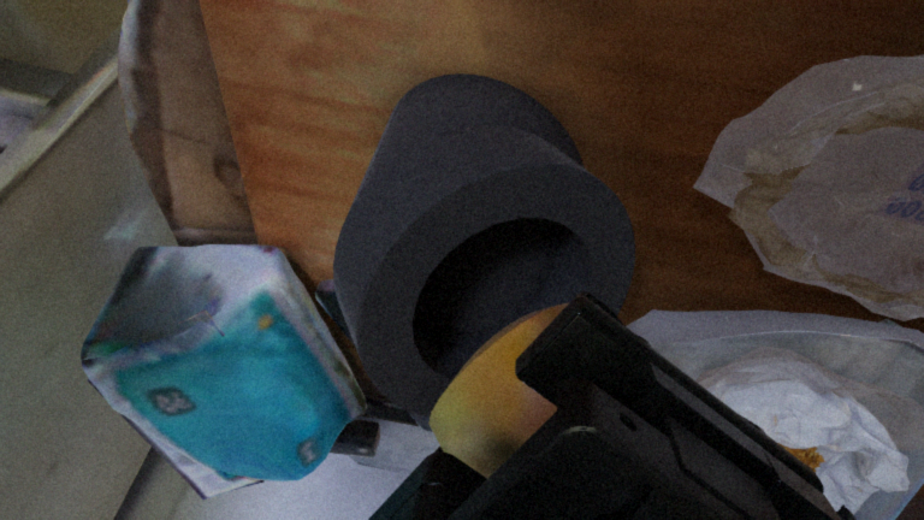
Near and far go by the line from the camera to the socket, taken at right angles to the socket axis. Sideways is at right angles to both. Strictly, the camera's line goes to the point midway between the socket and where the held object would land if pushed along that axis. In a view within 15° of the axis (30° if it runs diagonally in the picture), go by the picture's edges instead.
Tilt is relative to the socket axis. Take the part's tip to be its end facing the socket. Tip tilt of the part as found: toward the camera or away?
As found, the tip is tilted 23° toward the camera.
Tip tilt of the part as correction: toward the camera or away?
As correction, the tip should be tilted 23° away from the camera.
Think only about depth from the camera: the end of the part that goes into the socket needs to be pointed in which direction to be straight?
Away from the camera
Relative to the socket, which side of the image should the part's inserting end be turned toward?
Right
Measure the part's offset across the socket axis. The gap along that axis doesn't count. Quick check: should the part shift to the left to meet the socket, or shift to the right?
It should shift to the right.
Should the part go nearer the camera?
Yes
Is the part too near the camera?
No
